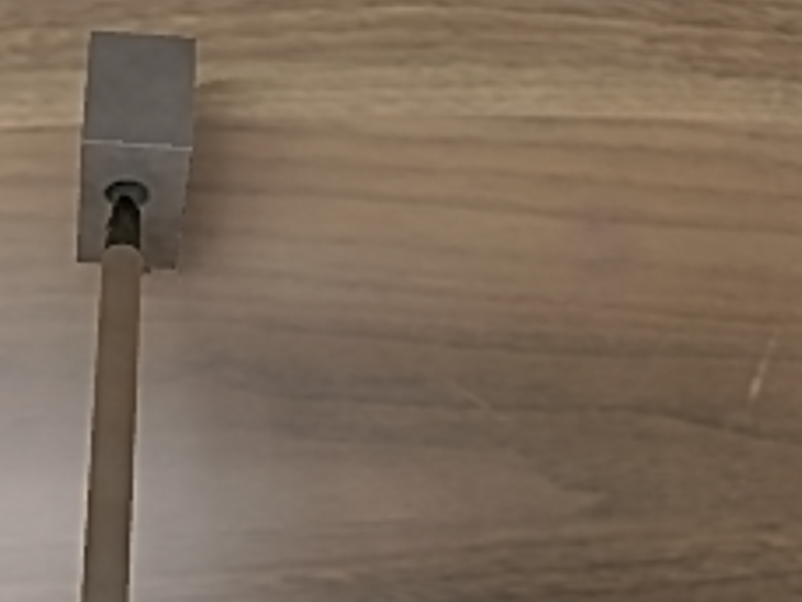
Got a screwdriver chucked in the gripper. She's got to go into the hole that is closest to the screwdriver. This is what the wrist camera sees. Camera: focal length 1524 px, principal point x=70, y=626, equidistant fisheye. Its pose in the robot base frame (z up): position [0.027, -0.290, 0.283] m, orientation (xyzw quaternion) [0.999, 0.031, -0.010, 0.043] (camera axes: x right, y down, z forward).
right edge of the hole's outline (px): x=148, y=195
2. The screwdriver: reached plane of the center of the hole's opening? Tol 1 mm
yes
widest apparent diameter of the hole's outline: 43 px
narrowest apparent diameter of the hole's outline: 26 px
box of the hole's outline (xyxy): [105, 180, 148, 206]
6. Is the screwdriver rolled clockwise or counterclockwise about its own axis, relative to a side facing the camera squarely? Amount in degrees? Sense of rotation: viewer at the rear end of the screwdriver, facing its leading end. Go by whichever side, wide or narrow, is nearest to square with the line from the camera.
Can't tell exactly from this view: somewhere between 37° clockwise and 2° clockwise. A closer look or another angle would help.
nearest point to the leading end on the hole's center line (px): x=126, y=195
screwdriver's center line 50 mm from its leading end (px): x=111, y=442
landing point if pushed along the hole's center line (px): x=125, y=196
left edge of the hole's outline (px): x=105, y=192
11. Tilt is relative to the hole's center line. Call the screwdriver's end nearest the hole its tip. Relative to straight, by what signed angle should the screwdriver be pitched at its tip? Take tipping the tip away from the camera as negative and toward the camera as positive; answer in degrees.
+10°
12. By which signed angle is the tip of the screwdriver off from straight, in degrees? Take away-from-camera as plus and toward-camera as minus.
+10°
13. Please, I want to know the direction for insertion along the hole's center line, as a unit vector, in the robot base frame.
[0.00, 0.89, -0.45]
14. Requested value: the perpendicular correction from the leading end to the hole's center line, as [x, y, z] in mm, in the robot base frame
[0.2, 0.3, 0.5]
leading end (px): x=125, y=197
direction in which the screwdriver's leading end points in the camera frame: [0.06, -0.85, 0.53]
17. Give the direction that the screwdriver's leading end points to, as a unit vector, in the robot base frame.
[0.00, 0.80, -0.60]
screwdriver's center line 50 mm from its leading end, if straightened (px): x=108, y=476
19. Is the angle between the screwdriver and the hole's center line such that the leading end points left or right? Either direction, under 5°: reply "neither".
neither
